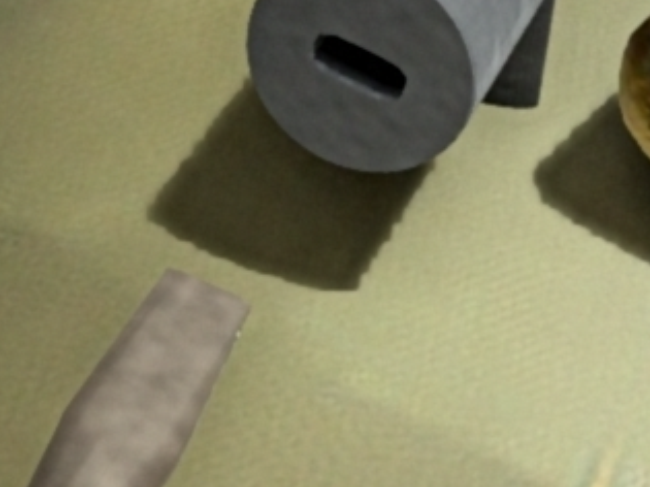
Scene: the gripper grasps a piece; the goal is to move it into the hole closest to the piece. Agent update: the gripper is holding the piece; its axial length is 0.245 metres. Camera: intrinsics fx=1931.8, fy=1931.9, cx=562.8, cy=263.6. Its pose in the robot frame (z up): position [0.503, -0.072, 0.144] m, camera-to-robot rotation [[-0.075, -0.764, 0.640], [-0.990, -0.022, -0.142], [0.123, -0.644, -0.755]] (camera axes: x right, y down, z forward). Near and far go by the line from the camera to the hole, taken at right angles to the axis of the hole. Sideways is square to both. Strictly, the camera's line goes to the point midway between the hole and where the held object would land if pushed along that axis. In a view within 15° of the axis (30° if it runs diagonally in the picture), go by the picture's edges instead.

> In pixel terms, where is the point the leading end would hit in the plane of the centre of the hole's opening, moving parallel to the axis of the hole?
x=352, y=93
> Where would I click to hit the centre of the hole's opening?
x=358, y=67
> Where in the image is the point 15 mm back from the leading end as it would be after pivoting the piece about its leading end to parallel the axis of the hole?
x=120, y=410
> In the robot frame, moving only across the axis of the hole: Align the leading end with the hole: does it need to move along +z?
Yes
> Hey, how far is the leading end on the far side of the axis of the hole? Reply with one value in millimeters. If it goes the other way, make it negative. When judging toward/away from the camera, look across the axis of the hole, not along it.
+2.6
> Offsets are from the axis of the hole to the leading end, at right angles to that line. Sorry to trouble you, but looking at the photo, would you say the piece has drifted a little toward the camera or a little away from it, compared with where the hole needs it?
away
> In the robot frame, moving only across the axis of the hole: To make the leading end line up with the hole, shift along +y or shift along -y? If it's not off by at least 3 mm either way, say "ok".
ok
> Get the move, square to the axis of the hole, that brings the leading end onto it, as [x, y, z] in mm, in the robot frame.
[0.5, -0.4, 2.6]
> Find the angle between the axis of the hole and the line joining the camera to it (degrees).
34
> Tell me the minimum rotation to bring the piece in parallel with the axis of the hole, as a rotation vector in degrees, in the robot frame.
[-1, 0, -4]
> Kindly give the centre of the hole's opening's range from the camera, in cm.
16.9 cm
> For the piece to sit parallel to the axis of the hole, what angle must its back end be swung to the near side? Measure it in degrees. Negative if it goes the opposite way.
-3
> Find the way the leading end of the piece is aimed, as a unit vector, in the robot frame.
[0.93, -0.27, -0.26]
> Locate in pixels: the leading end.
x=207, y=290
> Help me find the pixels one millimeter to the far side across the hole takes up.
9.6
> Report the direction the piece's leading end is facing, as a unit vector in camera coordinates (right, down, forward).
[0.17, -0.53, 0.83]
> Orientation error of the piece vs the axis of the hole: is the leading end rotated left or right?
Left
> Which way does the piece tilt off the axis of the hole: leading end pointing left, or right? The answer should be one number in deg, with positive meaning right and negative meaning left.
-4
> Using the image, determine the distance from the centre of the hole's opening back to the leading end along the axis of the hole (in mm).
32.0
